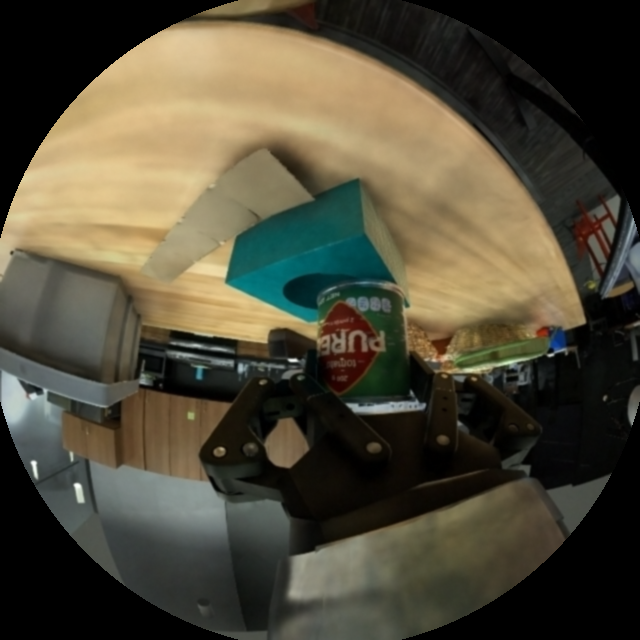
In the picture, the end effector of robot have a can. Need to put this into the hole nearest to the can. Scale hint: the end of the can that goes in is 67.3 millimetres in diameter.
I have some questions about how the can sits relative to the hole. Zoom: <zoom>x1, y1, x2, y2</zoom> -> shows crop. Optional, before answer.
<zoom>210, 220, 480, 490</zoom>
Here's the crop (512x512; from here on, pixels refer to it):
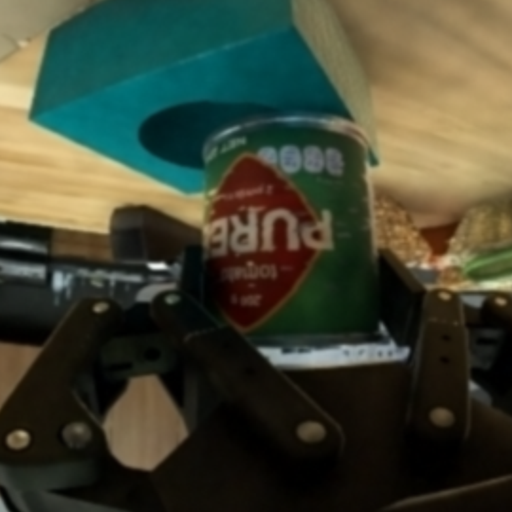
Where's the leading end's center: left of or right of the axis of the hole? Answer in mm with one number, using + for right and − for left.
25.1
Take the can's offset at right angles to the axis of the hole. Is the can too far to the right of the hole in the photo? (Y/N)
Y
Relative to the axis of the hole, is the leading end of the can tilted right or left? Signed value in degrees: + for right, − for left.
-1
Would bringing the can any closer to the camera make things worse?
No
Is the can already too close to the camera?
No
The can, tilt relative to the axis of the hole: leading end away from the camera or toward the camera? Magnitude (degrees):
1° away
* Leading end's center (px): (286, 150)
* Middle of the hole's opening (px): (223, 142)
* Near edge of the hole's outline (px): (216, 100)
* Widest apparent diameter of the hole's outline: 171 px
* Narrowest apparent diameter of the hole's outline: 71 px
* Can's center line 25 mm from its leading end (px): (288, 210)
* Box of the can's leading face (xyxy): [203, 109, 369, 179]
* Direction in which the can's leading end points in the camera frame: [0.03, -0.95, 0.32]
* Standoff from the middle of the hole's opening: 2.1 mm
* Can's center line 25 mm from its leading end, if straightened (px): (287, 210)
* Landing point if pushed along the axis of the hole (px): (286, 145)
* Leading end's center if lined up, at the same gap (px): (223, 147)
